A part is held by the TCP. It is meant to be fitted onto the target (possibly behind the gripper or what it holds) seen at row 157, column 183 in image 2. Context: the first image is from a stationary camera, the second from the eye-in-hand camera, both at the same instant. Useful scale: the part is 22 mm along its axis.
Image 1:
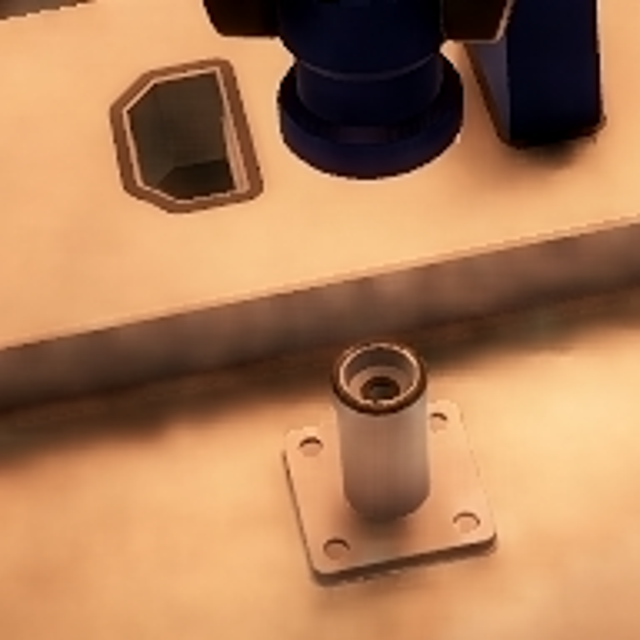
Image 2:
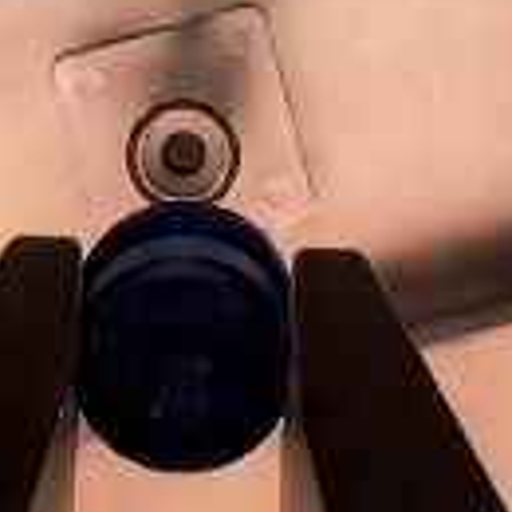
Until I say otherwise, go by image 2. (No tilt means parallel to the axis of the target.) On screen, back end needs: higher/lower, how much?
Higher, 4°

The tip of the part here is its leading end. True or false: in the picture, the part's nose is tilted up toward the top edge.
True

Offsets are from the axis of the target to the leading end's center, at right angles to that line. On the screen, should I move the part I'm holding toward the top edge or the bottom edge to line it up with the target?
top
